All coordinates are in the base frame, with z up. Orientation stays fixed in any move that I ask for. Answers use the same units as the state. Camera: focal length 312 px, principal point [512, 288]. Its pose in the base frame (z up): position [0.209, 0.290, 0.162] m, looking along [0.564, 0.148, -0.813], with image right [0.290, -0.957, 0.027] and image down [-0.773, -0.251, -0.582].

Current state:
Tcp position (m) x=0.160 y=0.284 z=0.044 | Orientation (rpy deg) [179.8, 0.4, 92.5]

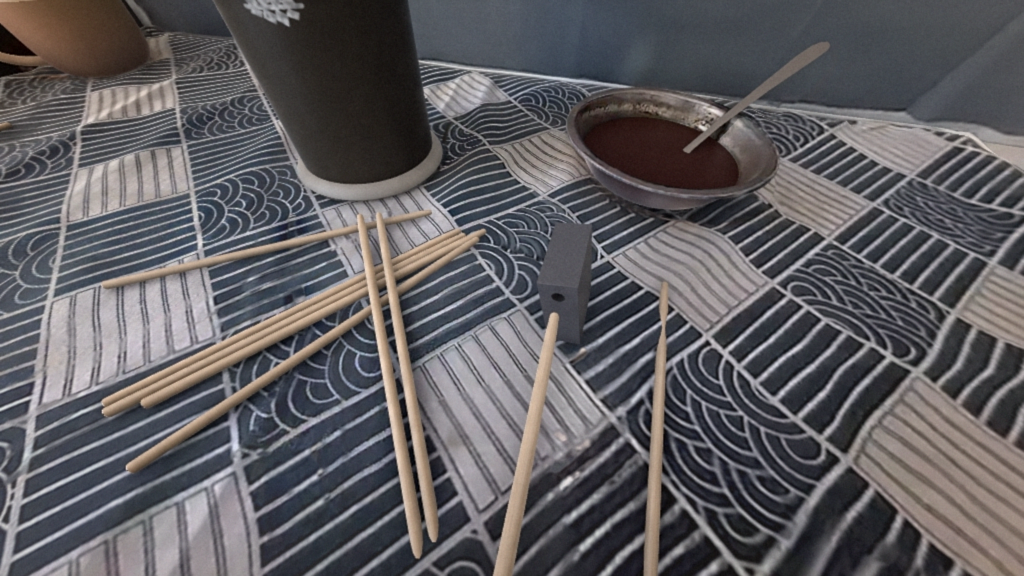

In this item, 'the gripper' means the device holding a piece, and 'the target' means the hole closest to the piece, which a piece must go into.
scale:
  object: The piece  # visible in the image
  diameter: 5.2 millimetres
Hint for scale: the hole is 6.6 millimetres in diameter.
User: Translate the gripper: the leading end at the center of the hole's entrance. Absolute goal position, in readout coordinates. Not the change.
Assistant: x=0.169 y=0.285 z=0.044
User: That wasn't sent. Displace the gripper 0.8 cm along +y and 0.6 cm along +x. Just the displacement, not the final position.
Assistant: x=0.006 y=0.008 z=0.000
